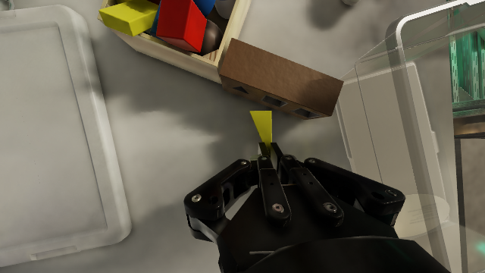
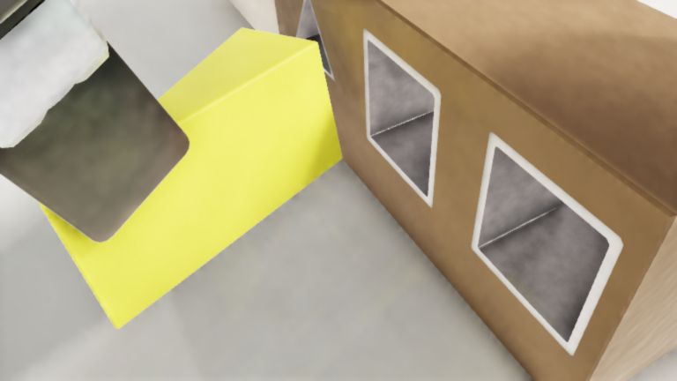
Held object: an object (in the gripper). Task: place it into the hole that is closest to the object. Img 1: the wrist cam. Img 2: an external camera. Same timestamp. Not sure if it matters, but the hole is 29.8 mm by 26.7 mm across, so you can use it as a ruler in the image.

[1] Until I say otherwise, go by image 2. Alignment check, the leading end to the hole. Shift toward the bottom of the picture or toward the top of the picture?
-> down
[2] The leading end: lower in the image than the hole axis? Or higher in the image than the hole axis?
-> higher
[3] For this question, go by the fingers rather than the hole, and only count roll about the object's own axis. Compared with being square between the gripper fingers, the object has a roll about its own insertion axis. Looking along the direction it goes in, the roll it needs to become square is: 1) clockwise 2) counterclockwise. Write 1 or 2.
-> 1
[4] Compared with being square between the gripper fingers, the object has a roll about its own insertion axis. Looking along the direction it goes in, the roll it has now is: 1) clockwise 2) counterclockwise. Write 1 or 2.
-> 2
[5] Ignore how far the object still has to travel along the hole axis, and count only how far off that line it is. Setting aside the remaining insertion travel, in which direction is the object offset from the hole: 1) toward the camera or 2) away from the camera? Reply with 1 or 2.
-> 2
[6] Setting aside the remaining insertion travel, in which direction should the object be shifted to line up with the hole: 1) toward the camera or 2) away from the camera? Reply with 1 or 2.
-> 1
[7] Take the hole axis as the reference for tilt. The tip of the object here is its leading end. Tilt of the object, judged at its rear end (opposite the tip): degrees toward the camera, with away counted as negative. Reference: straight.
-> 16°
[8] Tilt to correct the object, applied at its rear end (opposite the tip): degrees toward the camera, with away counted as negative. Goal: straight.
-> -16°
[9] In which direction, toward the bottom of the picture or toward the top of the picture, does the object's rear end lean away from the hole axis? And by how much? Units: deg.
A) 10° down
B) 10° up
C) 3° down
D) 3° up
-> A
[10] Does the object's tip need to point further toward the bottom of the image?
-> Yes
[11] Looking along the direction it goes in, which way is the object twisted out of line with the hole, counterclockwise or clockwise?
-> It's twisted 12° counterclockwise out of line.
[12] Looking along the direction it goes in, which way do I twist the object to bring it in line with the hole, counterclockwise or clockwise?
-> Twist it 12° clockwise.
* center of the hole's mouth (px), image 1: (273, 101)
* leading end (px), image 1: (260, 112)
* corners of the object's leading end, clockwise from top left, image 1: (249, 111), (271, 110), (270, 114), (251, 114)
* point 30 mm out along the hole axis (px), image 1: (265, 123)
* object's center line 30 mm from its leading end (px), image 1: (260, 136)
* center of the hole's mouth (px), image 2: (398, 119)
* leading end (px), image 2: (292, 92)
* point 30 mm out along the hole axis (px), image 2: (283, 165)
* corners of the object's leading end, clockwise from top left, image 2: (241, 26), (318, 39), (344, 158), (272, 133)
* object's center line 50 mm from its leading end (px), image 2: (96, 211)
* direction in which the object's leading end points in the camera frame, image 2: [0.67, -0.52, 0.52]
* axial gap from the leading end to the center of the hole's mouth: 2.07 cm
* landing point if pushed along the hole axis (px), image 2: (370, 64)
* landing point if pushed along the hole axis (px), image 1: (266, 96)
